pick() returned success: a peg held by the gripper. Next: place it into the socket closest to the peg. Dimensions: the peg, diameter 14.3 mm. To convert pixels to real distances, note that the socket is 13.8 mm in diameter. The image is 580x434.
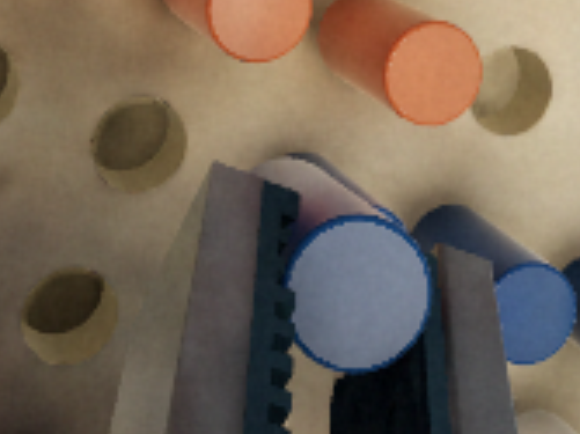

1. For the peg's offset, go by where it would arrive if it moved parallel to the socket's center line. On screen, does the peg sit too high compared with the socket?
Yes
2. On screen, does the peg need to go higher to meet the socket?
No
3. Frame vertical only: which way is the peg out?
Toward the top
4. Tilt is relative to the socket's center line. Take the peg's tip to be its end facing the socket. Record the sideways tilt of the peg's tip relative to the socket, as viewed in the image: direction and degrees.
Right, 6.8°
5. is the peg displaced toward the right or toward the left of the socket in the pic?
toward the right
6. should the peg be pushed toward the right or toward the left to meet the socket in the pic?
toward the left
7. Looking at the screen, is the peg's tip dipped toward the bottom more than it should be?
Yes
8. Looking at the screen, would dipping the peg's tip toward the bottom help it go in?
No
